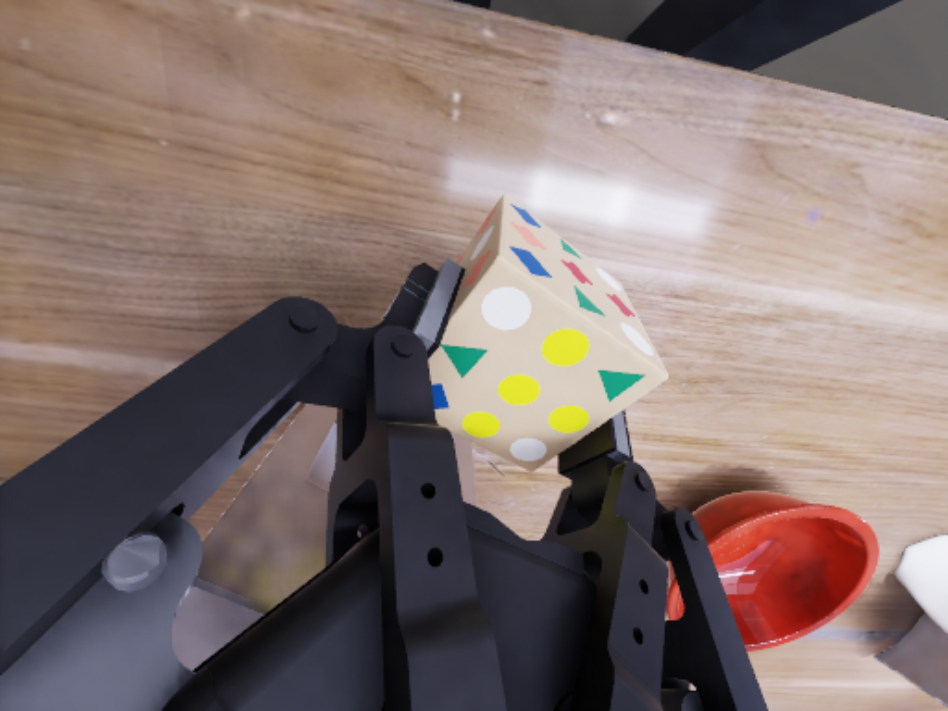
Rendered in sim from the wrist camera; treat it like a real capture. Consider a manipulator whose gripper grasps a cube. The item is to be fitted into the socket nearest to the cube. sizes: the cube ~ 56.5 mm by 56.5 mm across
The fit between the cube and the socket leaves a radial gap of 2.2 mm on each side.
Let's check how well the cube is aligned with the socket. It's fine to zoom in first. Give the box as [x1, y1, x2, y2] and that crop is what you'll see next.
[110, 221, 600, 711]
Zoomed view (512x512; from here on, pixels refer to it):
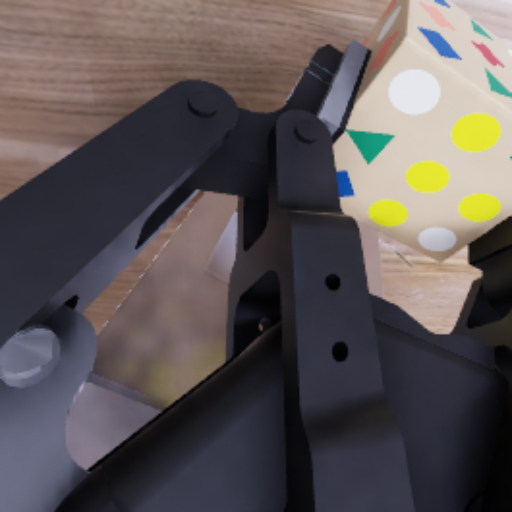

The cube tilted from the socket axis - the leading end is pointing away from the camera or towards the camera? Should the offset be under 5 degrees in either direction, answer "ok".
Away

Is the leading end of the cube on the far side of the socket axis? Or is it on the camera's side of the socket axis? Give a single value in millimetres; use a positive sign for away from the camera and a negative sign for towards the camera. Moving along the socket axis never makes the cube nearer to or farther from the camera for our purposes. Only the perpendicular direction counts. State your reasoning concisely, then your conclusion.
Leading end at (378, 169), socket at (300, 253)
Gap along the axis ≈ 48.4 mm
Pushed straight in, it lands at (301, 253)
Its miss has a component of 1.2 px away from the camera
Scale that way ≈ 1.51 px/mm
Offset = 1.2 / 1.51 = 0.8 mm
Answer: 0.8

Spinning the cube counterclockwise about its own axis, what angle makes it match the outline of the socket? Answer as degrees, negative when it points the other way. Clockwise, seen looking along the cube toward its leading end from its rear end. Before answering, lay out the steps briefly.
Across its leading end, its midline runs from (312, 131) to (438, 202)
Matched to the socket, that would run from (313, 129) to (438, 205)
So it's rolled about 3° counterclockwise
Answer: -3

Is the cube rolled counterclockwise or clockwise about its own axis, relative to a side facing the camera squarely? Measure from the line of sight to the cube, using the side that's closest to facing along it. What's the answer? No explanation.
Counterclockwise

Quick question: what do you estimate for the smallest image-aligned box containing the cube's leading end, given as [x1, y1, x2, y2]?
[289, 91, 441, 265]

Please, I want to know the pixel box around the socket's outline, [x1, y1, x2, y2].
[202, 176, 359, 354]

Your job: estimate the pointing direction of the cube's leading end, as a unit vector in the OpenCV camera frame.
[-0.56, 0.63, 0.54]

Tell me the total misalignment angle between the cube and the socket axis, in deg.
19 degrees
